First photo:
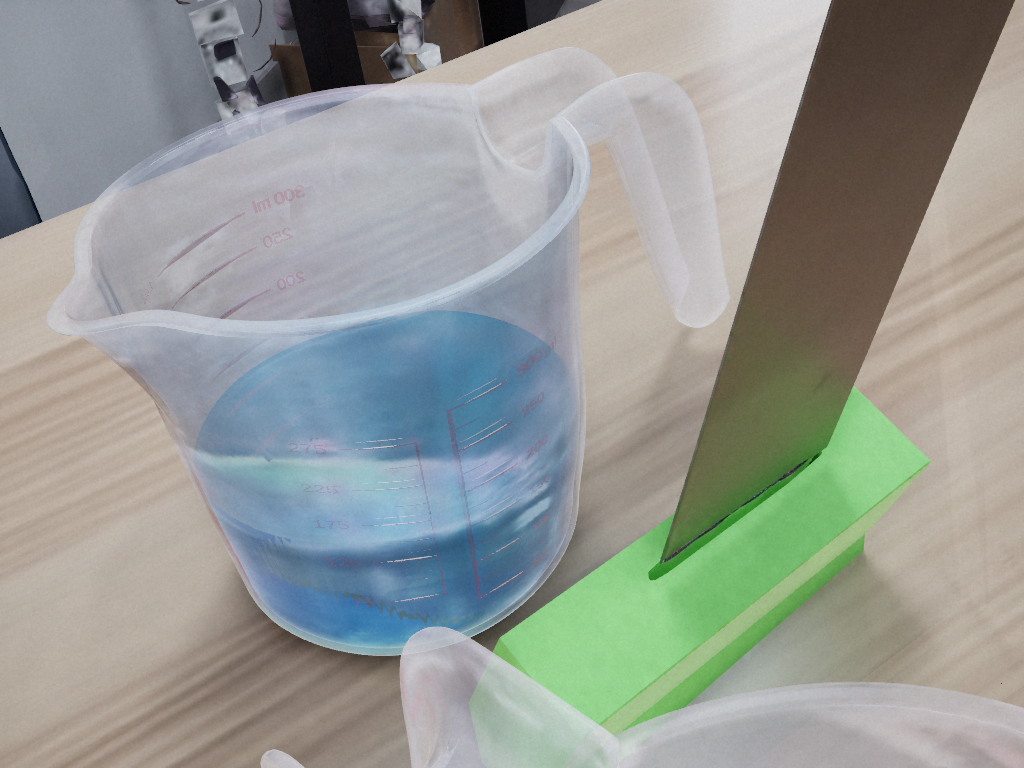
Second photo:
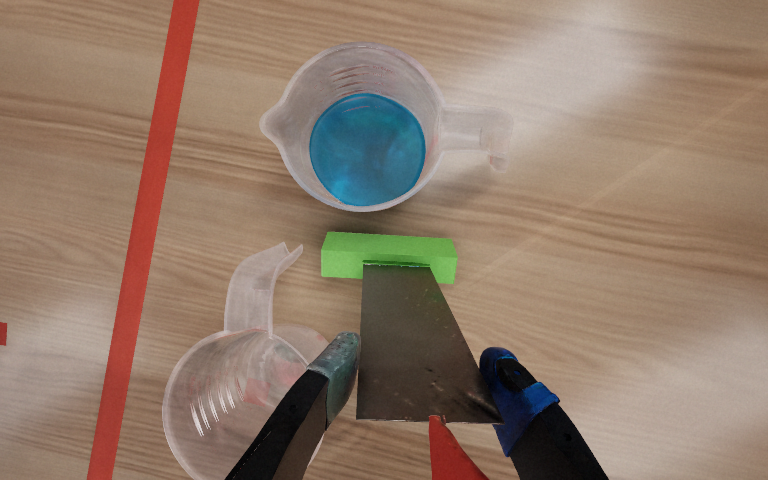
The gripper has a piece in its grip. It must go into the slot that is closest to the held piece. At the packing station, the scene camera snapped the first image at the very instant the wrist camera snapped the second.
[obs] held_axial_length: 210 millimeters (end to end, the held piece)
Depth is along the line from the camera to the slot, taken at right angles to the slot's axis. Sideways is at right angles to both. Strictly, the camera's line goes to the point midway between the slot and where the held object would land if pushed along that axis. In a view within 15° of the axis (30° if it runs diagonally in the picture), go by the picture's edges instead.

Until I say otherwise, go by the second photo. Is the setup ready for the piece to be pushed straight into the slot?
No. Swing the piece's back end 5 degrees left and 11 degrees to the far side, pivoting on its leading end. Then slide it straight in.

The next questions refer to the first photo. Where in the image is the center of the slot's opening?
(739, 511)

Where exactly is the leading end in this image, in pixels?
(746, 504)

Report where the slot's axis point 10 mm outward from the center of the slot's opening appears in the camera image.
(759, 483)

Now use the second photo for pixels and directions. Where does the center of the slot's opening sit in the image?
(396, 263)

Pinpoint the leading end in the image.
(396, 265)

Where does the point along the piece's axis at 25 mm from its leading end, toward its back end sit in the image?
(400, 278)

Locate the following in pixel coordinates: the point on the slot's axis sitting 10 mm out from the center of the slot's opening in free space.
(396, 270)

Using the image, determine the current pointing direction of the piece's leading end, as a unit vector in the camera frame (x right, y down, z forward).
[-0.06, -0.24, 0.97]

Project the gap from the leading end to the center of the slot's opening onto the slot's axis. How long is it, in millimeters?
2.9 mm

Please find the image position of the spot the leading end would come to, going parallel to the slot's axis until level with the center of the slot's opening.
(396, 263)

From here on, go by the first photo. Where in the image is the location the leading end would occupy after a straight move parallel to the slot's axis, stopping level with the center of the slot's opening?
(740, 512)
